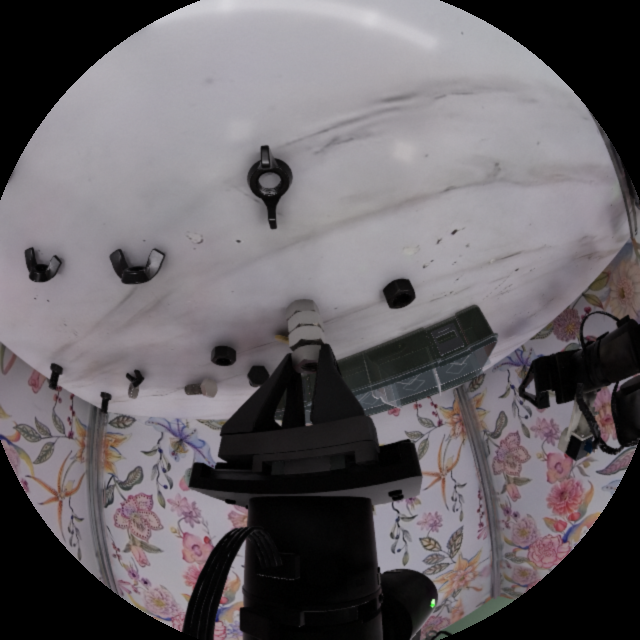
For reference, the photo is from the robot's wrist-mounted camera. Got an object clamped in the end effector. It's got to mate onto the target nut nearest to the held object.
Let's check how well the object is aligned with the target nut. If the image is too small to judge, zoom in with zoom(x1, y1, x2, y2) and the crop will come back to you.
zoom(260, 320, 360, 420)
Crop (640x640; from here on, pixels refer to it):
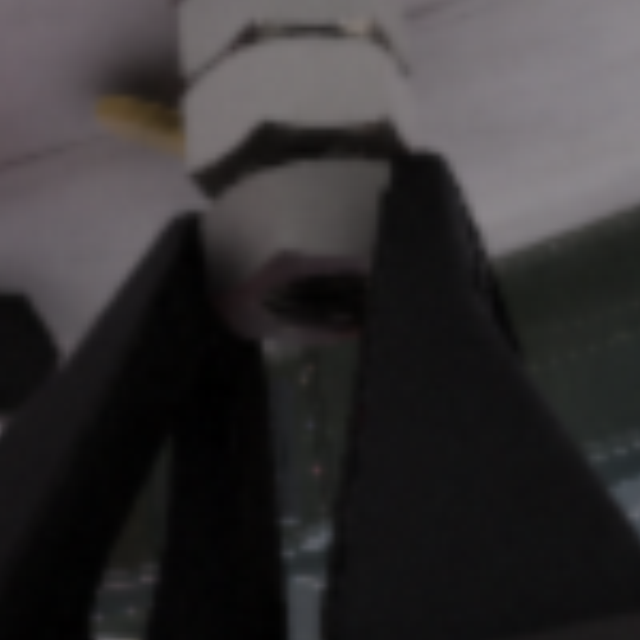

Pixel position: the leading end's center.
(314, 206)

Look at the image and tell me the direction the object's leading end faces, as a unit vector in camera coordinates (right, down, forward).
[-0.14, -0.82, 0.56]

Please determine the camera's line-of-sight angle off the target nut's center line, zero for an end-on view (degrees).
64

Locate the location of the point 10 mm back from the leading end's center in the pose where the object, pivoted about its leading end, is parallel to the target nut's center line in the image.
(326, 288)

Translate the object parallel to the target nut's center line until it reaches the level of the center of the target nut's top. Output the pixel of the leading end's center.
(312, 193)

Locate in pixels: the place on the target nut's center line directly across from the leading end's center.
(313, 195)

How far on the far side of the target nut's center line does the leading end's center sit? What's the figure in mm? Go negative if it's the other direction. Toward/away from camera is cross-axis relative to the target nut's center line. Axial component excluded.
+3

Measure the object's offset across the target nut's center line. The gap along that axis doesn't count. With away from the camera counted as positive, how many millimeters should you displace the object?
-3 mm

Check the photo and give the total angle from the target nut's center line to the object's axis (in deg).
1
